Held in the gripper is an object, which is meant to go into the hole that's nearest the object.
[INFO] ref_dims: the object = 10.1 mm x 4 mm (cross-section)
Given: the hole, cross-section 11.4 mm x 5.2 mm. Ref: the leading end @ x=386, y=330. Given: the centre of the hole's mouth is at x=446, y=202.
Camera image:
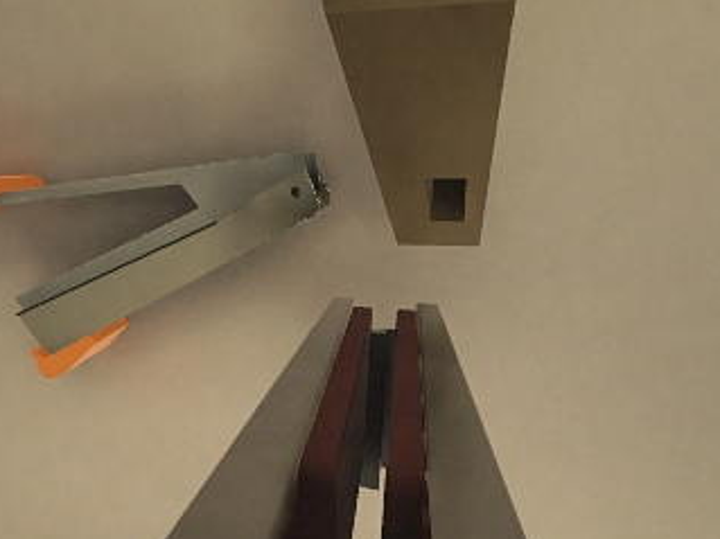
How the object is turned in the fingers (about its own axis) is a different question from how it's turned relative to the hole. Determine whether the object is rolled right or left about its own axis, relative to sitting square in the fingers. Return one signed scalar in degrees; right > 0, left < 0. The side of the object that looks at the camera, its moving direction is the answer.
-17
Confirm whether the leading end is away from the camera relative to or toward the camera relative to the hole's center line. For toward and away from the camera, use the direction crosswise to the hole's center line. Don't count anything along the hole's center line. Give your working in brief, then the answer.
Leading end at x=386, y=330, hole at x=446, y=202
Gap along the axis ≈ 16.6 mm
Pushed straight in, it lands at x=396, y=228
Its miss has a component of 29.3 px away from the camera
Scale that way ≈ 3.2 px/mm
Offset = 29.3 / 3.2 = 9.2 mm
Answer: away
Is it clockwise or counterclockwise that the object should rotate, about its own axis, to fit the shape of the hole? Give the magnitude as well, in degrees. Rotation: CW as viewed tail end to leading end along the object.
clockwise, 8°
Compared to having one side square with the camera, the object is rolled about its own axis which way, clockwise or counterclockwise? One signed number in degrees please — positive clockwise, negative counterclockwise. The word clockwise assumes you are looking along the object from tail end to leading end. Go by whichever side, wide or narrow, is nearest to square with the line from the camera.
-18
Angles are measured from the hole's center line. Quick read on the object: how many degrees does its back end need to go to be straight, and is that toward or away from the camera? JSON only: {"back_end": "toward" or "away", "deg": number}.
{"back_end": "toward", "deg": 16}
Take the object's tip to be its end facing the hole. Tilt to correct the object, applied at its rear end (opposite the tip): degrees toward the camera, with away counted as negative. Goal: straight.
16°
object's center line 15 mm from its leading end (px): x=380, y=419
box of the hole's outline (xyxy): [424, 178, 466, 221]
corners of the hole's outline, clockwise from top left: x=424, y=179, x=466, y=178, x=464, y=221, x=429, y=221
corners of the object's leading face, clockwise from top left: x=364, y=331, x=385, y=328, x=407, y=330, x=388, y=333
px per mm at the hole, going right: 7.2
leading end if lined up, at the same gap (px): x=435, y=321
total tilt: 16°
